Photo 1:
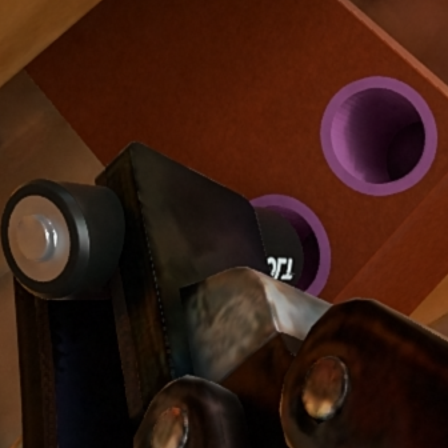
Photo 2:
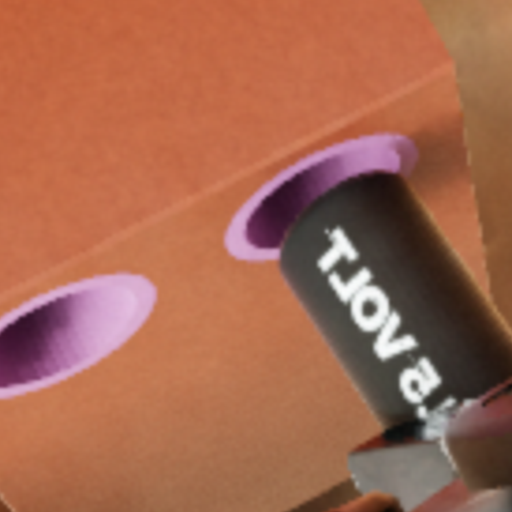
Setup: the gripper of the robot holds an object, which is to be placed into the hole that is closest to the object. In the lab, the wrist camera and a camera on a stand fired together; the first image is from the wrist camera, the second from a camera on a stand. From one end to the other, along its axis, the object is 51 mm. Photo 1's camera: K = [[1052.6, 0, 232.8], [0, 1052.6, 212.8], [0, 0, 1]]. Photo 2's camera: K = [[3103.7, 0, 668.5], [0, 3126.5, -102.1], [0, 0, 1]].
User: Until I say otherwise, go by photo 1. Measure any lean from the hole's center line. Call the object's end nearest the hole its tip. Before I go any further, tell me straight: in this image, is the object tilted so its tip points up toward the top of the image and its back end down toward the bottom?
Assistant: Yes
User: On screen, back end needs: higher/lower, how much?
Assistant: Higher, 7°
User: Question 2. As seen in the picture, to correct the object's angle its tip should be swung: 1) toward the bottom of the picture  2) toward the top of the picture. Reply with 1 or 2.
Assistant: 1
